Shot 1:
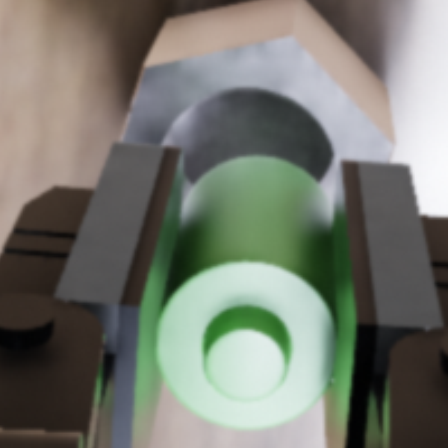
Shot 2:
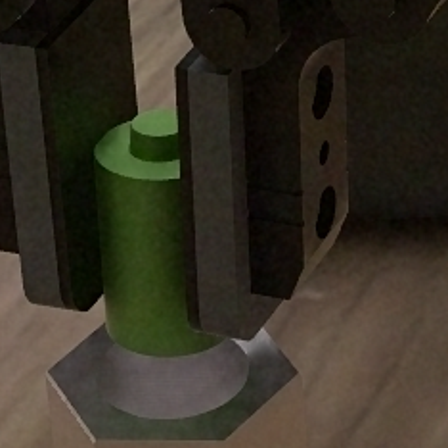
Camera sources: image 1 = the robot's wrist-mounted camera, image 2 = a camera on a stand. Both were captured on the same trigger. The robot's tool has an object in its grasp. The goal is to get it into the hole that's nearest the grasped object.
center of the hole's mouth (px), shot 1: (247, 175)
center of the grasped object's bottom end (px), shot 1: (258, 228)
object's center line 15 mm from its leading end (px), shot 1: (251, 296)
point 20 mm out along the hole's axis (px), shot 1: (235, 239)
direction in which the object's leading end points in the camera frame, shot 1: [0.03, -0.22, 0.98]
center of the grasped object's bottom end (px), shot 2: (171, 324)
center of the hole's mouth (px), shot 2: (172, 371)
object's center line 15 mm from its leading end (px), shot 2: (165, 217)
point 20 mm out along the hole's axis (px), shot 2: (159, 238)
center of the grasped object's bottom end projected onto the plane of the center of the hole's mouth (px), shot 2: (173, 349)
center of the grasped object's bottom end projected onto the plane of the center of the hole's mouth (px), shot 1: (259, 216)
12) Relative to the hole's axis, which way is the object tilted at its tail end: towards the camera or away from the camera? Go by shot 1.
away
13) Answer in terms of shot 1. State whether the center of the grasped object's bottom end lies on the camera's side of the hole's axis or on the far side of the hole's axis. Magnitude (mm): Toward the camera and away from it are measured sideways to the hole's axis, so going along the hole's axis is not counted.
4.1 mm to the far side
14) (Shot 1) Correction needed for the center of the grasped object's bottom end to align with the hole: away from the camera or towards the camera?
towards
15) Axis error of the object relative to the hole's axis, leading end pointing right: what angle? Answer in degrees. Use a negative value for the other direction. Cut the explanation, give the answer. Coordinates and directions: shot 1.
-1
